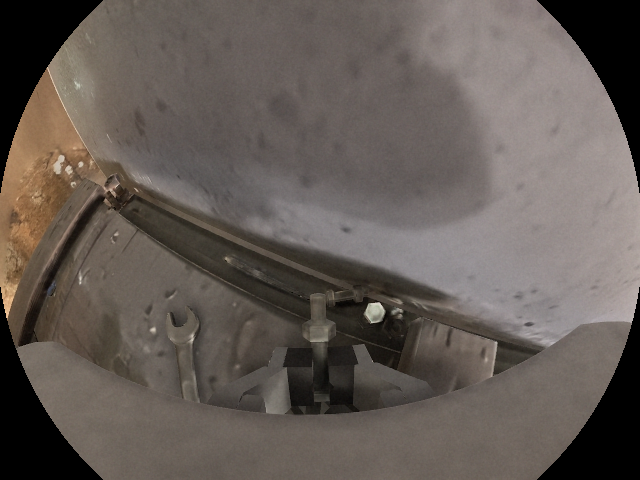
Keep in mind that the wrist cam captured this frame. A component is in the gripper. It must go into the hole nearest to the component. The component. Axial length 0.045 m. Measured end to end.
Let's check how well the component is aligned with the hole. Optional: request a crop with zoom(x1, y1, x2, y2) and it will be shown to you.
zoom(270, 300, 410, 440)
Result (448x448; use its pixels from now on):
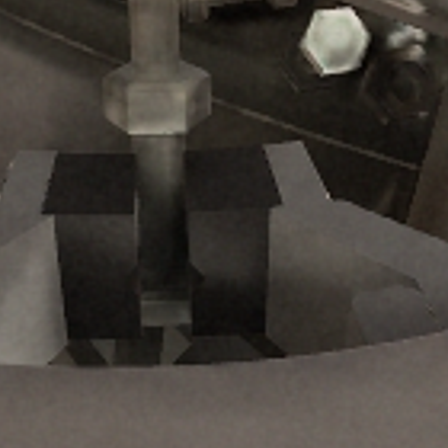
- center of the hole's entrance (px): [139, 342]
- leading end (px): [164, 304]
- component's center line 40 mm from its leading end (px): [154, 20]
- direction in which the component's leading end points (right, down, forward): [0.03, 1.00, -0.06]
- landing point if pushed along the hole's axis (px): [162, 328]

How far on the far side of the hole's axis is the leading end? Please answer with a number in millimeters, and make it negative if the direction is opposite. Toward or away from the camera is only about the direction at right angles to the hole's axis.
3.4

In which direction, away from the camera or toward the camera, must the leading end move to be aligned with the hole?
toward

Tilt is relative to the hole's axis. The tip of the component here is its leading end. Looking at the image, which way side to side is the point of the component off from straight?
Right

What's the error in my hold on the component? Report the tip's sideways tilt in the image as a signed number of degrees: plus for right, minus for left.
6°

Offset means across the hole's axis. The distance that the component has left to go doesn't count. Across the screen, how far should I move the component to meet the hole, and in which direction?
2.8 mm to the left

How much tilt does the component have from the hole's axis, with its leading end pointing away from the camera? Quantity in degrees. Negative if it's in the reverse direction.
0
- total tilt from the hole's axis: 6°
